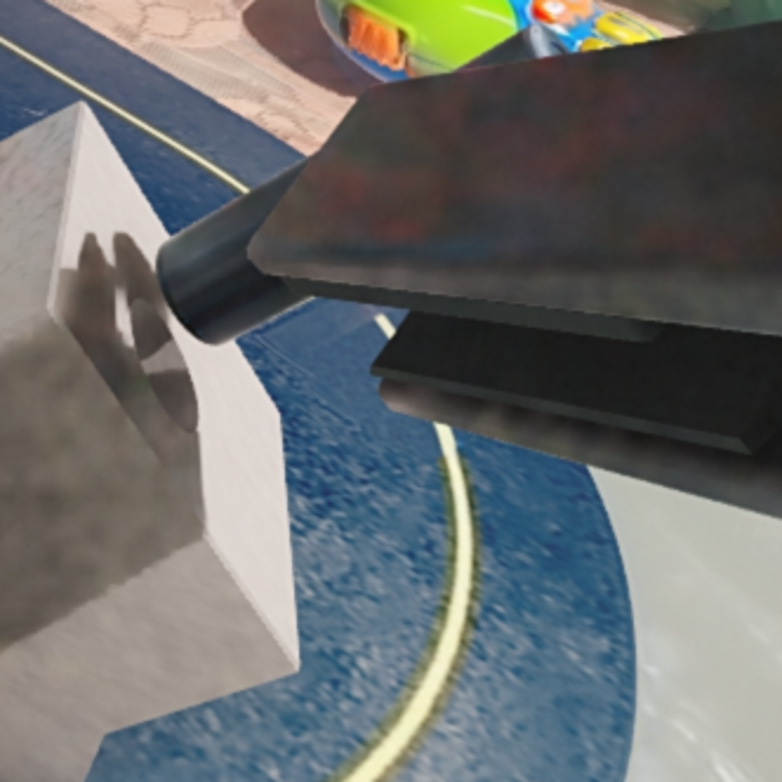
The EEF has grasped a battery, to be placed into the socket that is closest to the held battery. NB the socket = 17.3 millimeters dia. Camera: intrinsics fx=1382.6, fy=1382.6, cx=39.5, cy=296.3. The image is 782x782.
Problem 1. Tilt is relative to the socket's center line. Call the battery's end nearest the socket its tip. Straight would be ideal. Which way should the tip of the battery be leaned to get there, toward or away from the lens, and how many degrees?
Toward the lens, 13.8°
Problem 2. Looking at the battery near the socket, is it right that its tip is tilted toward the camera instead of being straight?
No
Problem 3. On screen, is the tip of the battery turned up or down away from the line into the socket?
down
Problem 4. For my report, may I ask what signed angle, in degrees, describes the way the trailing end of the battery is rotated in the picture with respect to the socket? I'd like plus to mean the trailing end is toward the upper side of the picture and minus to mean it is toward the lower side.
+4.6°
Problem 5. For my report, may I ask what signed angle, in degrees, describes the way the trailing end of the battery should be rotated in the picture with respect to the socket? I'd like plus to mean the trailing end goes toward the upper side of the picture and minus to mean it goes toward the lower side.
-4.6°
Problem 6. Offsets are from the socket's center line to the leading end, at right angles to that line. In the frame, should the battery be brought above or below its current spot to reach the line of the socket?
Below
